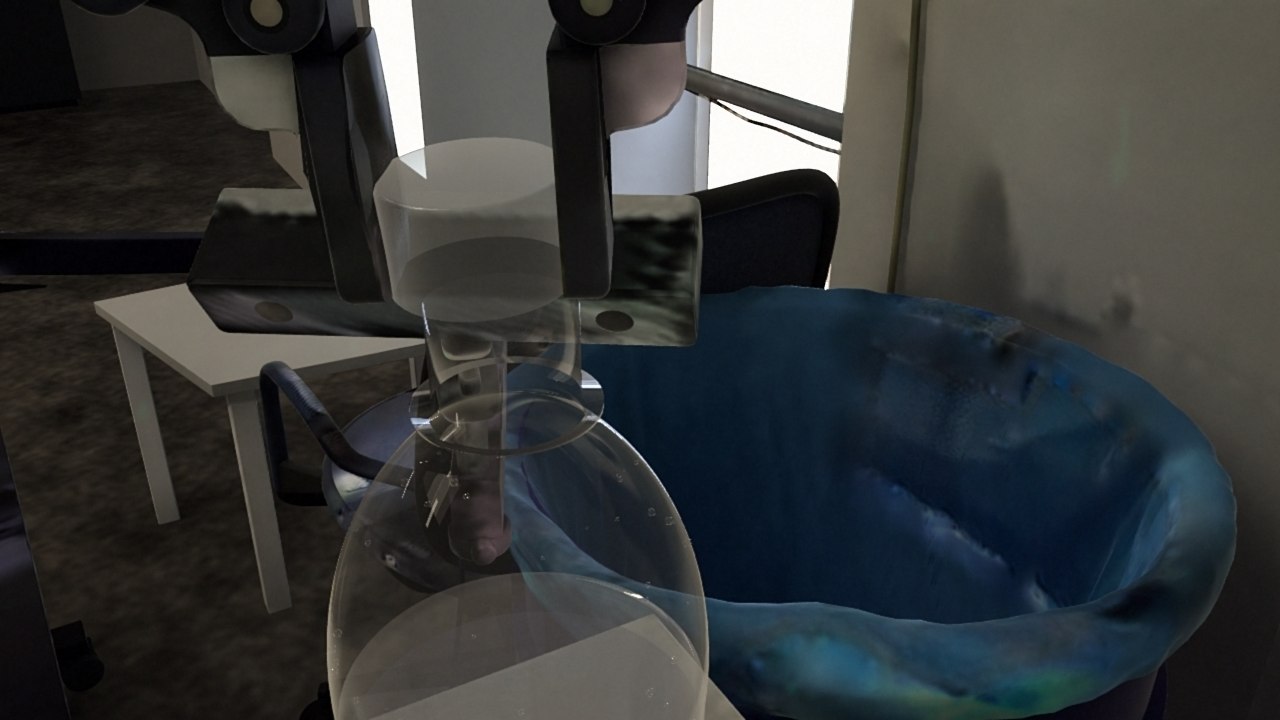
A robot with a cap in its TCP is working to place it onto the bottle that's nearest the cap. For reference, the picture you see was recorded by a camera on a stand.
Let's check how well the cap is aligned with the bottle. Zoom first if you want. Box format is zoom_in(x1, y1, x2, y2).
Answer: zoom_in(270, 120, 700, 550)
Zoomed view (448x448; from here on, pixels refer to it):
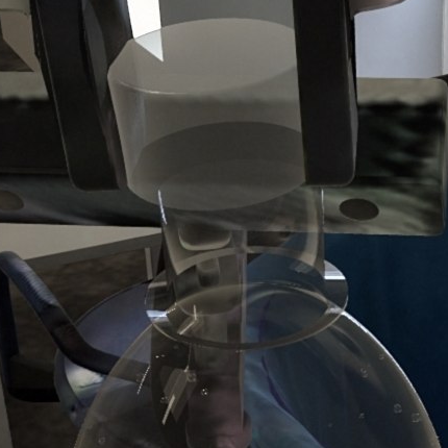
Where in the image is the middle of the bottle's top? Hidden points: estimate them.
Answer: [246, 287]
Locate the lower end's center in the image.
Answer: [223, 162]
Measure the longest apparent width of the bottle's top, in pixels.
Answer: 203
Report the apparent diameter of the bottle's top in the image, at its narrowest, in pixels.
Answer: 94
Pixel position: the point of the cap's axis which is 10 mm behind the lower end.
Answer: [215, 101]
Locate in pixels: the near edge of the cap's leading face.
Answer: [226, 209]
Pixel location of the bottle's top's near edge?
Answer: [250, 339]
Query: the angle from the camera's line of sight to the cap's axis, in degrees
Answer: 63.8
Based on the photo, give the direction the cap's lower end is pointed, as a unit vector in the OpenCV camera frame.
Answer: [0.04, 0.85, 0.52]
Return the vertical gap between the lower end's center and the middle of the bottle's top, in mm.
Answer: 23.2
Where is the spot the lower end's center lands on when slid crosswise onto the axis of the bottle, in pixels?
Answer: [238, 155]
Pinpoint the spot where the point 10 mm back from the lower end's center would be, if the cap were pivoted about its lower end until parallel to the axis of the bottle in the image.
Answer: [219, 99]
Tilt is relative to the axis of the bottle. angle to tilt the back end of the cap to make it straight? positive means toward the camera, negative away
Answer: -5.0°
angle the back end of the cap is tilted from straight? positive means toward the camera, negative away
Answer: +5.0°
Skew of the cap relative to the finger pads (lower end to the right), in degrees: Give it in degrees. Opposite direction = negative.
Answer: +0.7
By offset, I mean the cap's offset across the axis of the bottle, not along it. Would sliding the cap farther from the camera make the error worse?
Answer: No
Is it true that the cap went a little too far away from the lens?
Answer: No
